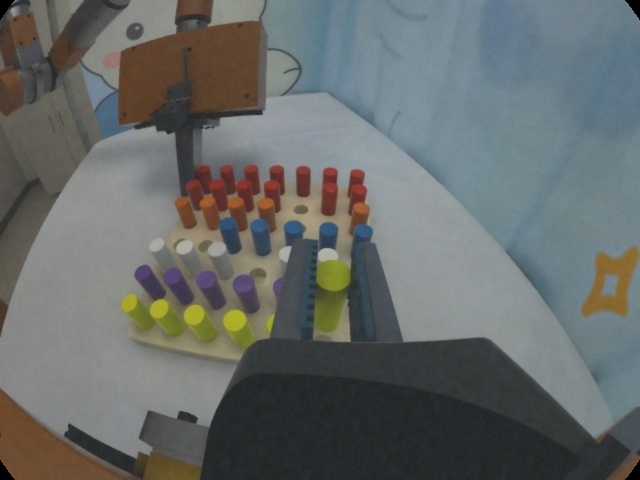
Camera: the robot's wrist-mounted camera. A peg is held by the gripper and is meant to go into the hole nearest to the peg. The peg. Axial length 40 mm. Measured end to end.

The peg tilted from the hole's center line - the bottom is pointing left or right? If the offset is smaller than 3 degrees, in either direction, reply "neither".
neither
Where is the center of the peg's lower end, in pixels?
(326, 320)
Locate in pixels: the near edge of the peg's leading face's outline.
(324, 333)
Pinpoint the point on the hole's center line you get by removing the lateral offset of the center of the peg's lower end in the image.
(327, 312)
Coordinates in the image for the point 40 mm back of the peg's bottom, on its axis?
(332, 274)
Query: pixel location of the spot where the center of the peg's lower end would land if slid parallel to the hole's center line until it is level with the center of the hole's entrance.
(321, 350)
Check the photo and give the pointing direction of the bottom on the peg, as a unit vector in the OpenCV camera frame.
[-0.04, 0.67, 0.74]
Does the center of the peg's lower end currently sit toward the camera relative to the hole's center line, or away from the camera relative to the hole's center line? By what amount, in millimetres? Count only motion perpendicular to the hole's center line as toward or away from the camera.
toward, 4 mm
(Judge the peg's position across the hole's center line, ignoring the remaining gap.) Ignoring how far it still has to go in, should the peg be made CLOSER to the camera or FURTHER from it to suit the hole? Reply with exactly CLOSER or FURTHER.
FURTHER
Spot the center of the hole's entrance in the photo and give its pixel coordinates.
(322, 344)
